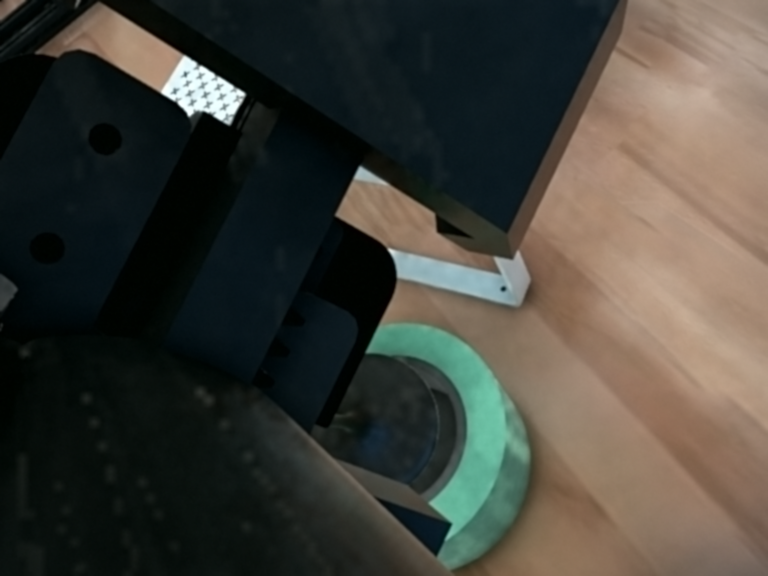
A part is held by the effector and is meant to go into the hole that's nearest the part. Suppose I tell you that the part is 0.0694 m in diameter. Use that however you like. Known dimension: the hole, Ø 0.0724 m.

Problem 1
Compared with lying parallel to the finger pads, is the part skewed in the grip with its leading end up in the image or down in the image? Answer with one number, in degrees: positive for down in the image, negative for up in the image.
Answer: 0
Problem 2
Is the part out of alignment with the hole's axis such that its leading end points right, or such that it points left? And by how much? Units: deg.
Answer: Left, 5°
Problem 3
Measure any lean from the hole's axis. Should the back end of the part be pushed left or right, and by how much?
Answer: Left, 5°
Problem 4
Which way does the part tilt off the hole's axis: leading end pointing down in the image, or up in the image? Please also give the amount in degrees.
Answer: Up, 15°
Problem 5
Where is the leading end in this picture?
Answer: (369,424)
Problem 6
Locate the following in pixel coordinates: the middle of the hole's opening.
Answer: (387,432)
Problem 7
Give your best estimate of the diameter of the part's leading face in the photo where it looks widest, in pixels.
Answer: 144 px
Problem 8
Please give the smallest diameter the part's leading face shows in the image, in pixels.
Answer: 134 px
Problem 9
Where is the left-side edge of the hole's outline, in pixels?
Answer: (322,439)
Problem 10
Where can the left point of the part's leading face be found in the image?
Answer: (304,431)
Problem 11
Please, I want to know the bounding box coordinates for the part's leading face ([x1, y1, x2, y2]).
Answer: [304, 354, 439, 497]
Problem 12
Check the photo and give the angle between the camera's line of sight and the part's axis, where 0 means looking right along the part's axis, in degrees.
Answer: 17°
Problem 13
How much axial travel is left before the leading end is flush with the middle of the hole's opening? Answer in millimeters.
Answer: 13 mm
